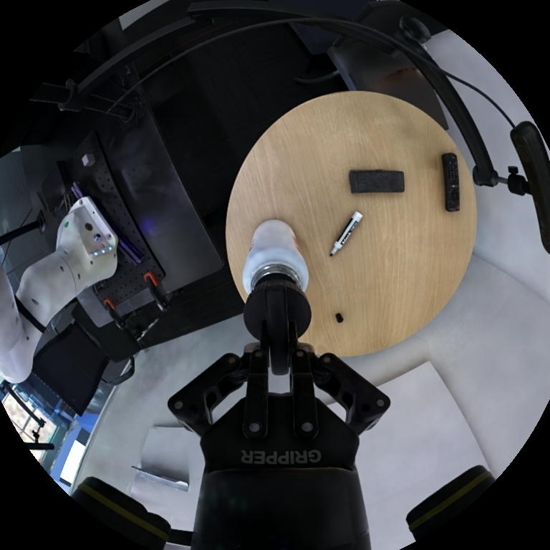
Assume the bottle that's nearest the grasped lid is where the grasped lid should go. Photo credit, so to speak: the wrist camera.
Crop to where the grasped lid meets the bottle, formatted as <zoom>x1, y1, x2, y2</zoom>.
<zoom>230, 250, 380, 400</zoom>
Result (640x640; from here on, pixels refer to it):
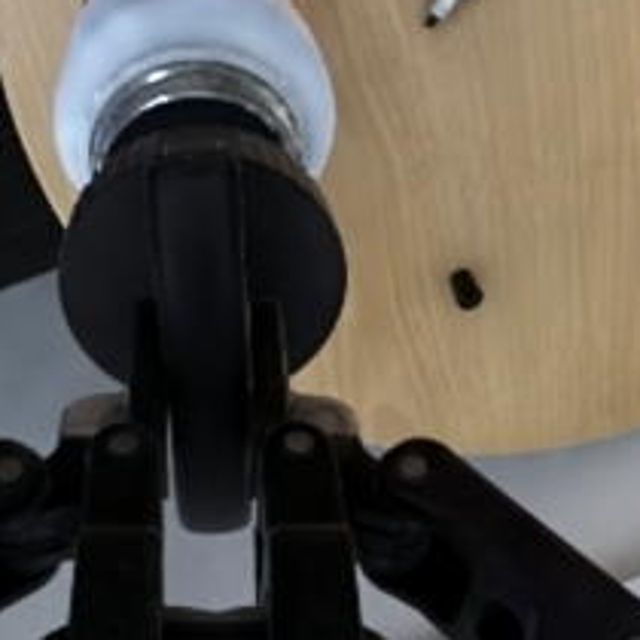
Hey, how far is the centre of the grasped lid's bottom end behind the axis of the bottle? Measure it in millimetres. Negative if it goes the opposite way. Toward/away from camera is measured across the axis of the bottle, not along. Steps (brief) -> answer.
Leading end at (201, 248), bottle at (196, 183)
Gap along the axis ≈ 30.8 mm
Pushed straight on, it lands at (198, 186)
Its miss has a component of 2.3 px away from the viewer
Scale that way ≈ 3.03 px/mm
Offset = 2.3 / 3.03 = 0.8 mm
=> 0.8
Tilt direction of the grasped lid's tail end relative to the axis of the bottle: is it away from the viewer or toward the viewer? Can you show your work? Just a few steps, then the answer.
Leading end at (201, 248)
50 mm back along its center line: (205, 358)
If it were straight, that would be at (206, 386)
The difference has a component of 26.4 px toward the viewer
At about 3.51 px/mm, that's 26.4 / 3.51 = 7.5 mm
Its tail end leans asin(7.5 / 50) = 9° that way, so its leading end points away from the viewer
=> toward
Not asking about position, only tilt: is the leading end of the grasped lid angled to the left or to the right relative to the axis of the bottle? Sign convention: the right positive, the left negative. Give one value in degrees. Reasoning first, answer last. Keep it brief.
Leading end at (201, 248)
50 mm back along its center line: (205, 358)
If it were straight, that would be at (206, 386)
The difference has a component of 0.1 px to the left
At about 4.89 px/mm, that's 0.1 / 4.89 = 0.0 mm
Its tail end leans asin(0.0 / 50) = 0° that way
=> 0
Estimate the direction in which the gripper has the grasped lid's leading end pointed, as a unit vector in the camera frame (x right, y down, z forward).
[-0.01, -0.30, 0.95]
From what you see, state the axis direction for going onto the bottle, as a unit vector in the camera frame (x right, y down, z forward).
[-0.02, -0.44, 0.90]
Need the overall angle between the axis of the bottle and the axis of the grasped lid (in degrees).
9°
